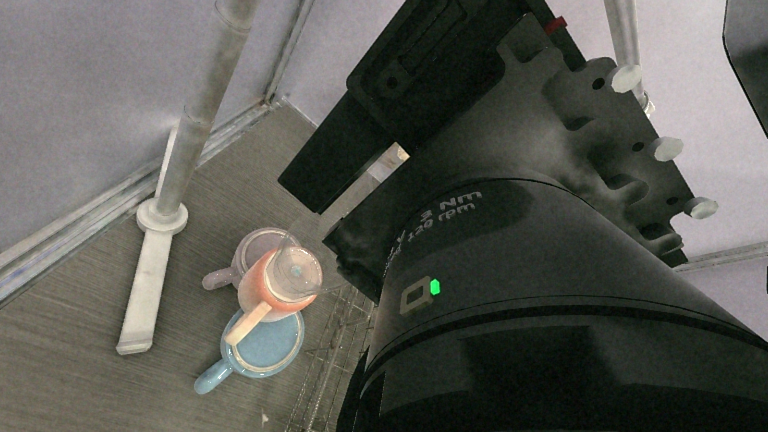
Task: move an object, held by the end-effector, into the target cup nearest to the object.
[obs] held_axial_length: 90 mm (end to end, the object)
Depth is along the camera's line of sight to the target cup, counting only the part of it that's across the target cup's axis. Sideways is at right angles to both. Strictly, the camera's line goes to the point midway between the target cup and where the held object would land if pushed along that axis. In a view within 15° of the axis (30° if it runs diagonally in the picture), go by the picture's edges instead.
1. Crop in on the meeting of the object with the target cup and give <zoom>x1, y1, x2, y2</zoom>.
<zoom>250, 170, 400, 320</zoom>
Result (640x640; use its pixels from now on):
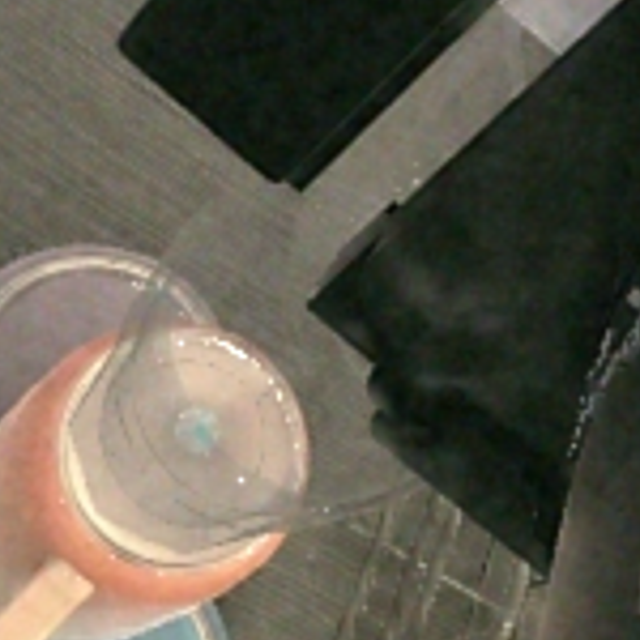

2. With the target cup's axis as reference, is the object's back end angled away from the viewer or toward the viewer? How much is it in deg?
1 deg toward
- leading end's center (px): x=422, y=311
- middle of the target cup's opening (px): x=333, y=332
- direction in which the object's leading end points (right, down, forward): [-0.62, 0.39, 0.68]
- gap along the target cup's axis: 32.1 mm
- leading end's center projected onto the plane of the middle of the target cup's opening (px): x=350, y=359
